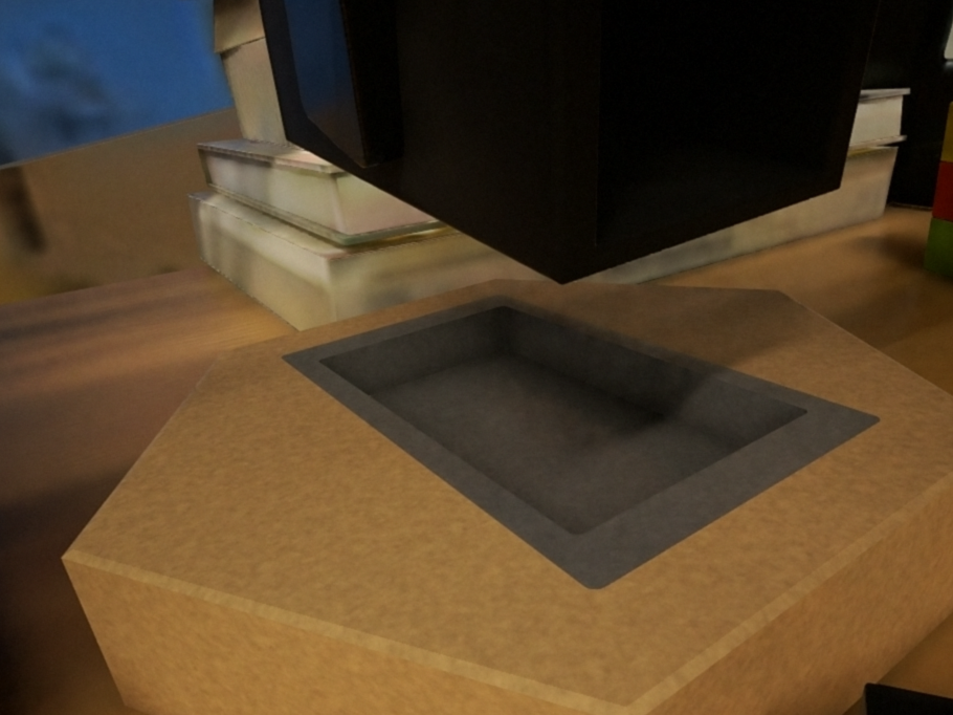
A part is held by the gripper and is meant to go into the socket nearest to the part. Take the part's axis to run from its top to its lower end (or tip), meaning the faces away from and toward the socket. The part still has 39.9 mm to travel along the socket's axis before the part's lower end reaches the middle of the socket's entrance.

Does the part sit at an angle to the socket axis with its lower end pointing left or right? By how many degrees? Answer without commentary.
Left, 1 degree
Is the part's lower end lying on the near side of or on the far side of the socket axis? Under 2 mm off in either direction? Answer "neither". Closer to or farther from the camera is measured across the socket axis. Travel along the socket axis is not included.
Near side
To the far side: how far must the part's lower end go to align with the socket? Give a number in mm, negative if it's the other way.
8
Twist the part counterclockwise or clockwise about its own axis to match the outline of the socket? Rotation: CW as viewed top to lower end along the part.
Counterclockwise
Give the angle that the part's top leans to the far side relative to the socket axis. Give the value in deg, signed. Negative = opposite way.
-9
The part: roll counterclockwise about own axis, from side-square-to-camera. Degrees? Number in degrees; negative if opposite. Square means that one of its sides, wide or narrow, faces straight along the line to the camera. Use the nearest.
33
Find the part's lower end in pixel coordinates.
[515, 161]
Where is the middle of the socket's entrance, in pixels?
[527, 382]
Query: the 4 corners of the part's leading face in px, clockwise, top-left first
[284, 141], [496, 101], [846, 189], [557, 288]
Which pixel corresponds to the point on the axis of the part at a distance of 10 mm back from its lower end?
[512, 90]
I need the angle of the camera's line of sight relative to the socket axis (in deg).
67 degrees
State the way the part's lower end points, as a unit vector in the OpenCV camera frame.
[0.05, 0.83, 0.55]
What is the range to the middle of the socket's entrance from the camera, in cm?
13.1 cm
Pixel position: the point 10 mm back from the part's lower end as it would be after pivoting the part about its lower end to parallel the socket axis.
[510, 89]
